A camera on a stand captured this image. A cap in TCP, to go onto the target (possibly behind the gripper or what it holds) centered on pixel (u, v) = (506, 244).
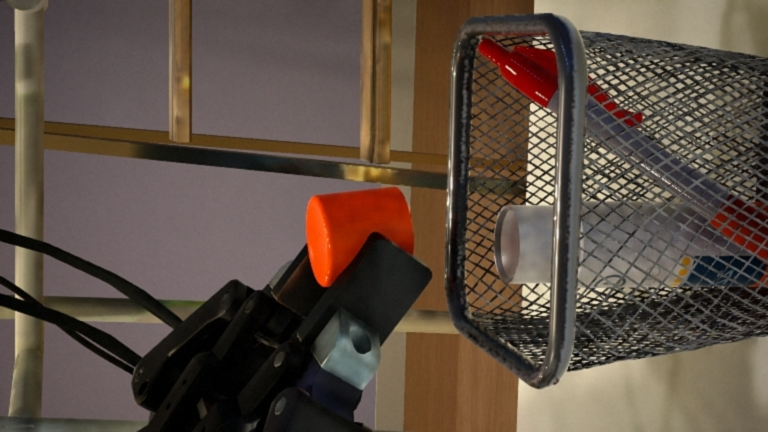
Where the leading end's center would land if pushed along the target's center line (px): (506, 231)
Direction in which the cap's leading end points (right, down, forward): [0.95, -0.10, 0.28]
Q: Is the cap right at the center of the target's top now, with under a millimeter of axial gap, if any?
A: No
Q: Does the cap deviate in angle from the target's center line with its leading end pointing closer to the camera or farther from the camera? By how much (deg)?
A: 2° farther
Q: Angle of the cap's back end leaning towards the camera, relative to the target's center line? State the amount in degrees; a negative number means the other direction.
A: 2
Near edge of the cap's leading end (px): (413, 231)
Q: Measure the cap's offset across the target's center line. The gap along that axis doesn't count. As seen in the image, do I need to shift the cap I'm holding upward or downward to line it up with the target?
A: downward
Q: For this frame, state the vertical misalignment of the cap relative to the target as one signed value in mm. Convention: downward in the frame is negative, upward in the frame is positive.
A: +4 mm
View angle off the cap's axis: 73°
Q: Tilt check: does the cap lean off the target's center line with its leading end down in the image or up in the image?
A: Up
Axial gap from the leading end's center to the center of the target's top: 33 mm
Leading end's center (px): (399, 232)
